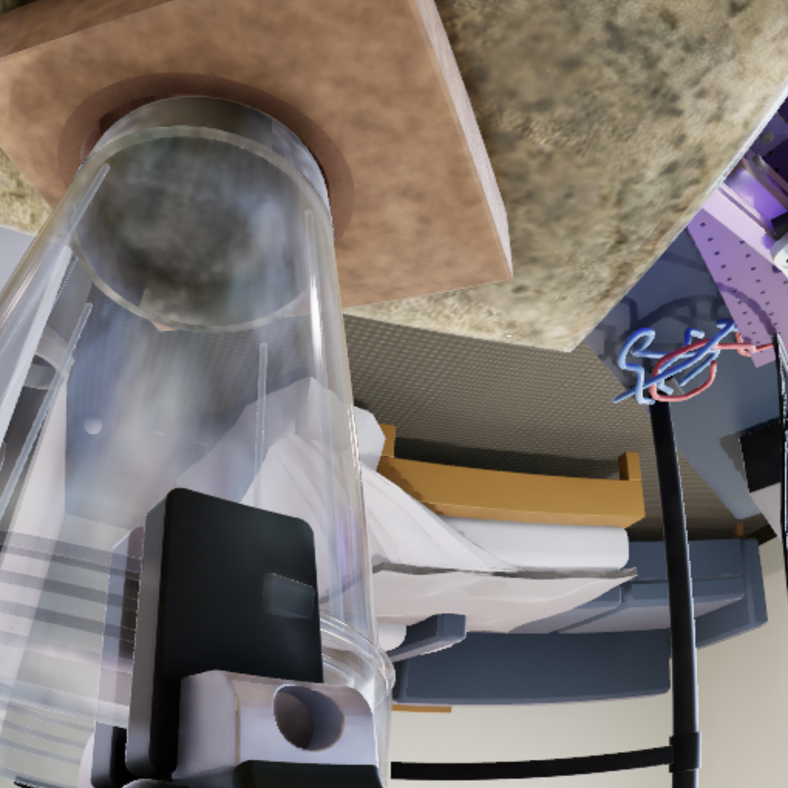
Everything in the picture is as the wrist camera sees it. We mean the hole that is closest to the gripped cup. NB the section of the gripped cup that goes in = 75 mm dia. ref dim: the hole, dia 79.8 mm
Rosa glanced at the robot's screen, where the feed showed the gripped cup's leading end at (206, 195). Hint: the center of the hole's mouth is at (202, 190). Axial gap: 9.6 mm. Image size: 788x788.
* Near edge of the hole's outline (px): (225, 99)
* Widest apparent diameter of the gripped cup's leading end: 234 px
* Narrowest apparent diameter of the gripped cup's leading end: 184 px
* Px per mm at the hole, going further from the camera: 2.1
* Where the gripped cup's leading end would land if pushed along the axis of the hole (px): (212, 172)

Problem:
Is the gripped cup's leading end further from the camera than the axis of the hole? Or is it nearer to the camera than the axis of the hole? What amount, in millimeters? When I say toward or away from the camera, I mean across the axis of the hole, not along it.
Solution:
9.4 mm nearer

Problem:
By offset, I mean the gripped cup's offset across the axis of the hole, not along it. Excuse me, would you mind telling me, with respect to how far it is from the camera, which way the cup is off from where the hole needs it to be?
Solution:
Too near the camera

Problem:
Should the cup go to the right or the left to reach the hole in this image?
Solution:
The left

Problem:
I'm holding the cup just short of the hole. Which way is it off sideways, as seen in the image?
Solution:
Right.

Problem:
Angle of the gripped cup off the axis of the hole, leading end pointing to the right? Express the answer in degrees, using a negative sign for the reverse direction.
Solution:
-1

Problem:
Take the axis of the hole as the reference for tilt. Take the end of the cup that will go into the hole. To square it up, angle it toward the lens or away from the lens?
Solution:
Toward the lens

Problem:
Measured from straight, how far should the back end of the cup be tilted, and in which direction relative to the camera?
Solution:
11°, away from the camera
